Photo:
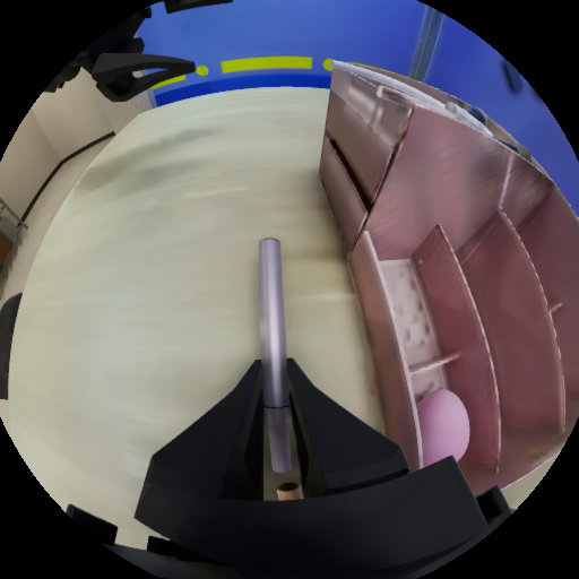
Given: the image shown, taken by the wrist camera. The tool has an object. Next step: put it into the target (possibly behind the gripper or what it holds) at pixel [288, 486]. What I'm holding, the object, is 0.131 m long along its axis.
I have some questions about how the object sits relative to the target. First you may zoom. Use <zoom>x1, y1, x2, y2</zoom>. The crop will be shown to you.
<zoom>200, 390, 330, 520</zoom>
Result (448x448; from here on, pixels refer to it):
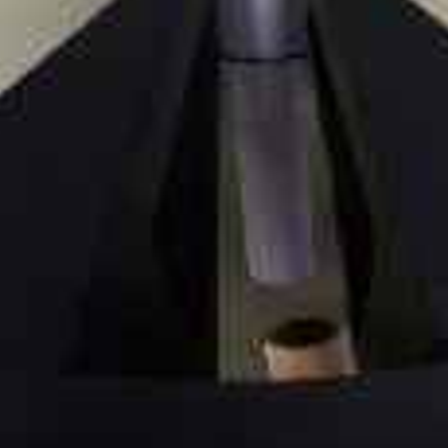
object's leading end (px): (282, 271)
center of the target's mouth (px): (305, 332)
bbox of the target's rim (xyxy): [269, 317, 340, 347]
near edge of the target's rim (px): (308, 347)
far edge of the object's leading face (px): (280, 258)
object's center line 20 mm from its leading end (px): (272, 159)
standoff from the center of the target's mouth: 0.014 m
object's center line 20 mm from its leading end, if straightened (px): (263, 158)
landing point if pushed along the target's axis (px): (294, 341)

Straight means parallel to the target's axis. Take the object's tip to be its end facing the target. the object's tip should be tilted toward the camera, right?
yes

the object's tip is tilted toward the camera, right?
no

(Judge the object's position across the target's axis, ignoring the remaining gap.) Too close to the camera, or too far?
Too close.

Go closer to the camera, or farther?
Farther.

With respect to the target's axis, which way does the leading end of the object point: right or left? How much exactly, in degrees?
left, 4°

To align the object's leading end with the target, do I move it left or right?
right
